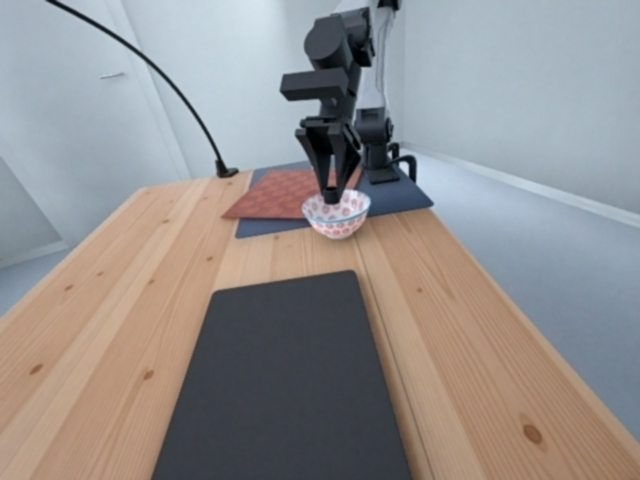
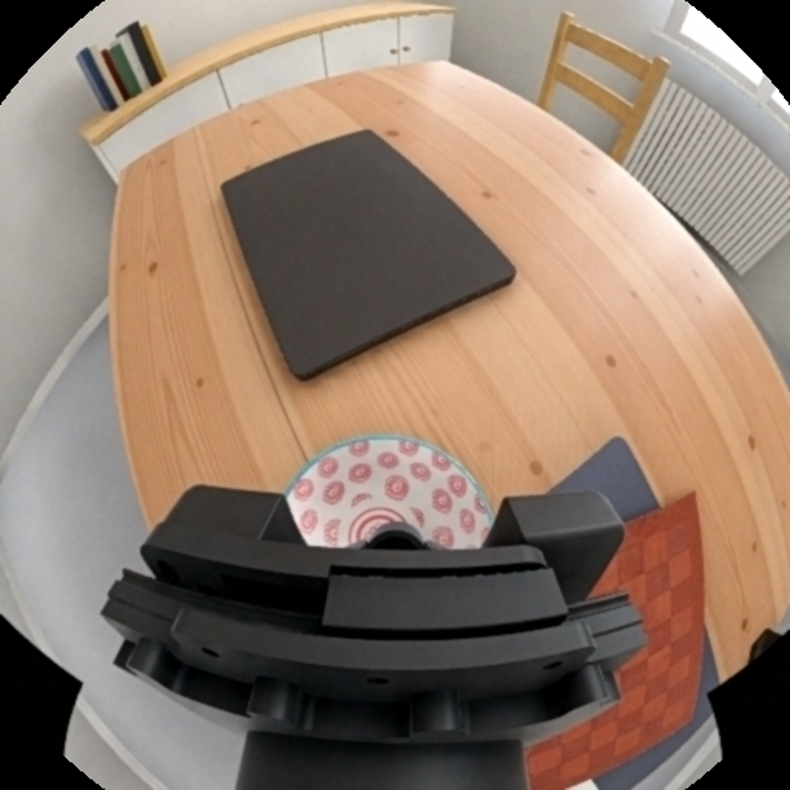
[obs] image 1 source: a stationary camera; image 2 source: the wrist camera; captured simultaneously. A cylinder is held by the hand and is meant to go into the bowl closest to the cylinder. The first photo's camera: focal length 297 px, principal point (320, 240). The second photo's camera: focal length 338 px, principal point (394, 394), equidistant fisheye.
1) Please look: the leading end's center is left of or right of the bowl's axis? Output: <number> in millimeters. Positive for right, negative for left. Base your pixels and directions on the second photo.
+7.3
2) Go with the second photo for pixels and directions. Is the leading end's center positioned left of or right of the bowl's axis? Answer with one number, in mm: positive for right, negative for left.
+7.3
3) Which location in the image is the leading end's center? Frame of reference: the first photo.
(332, 202)
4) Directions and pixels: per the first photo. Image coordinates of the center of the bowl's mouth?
(336, 203)
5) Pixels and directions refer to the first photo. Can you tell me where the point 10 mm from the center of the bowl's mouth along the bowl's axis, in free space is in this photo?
(335, 198)
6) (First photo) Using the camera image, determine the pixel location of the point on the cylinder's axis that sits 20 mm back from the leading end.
(331, 191)
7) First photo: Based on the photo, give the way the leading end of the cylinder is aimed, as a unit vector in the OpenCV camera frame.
[0.08, 0.88, 0.46]
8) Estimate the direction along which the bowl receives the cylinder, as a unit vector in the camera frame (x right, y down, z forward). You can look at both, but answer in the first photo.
[0.14, 0.82, 0.55]
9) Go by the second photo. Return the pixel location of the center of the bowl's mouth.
(382, 546)
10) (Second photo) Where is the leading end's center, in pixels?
(396, 547)
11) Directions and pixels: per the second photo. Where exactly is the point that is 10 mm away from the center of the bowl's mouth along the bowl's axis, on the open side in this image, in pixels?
(381, 548)
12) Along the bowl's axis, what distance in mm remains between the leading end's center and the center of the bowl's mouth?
2.1 mm
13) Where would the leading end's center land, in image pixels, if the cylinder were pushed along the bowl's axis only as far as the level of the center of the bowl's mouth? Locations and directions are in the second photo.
(396, 547)
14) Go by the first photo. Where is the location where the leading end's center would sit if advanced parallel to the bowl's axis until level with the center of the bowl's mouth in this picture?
(332, 203)
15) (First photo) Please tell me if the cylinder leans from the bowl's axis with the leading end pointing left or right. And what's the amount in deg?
Left, 4°
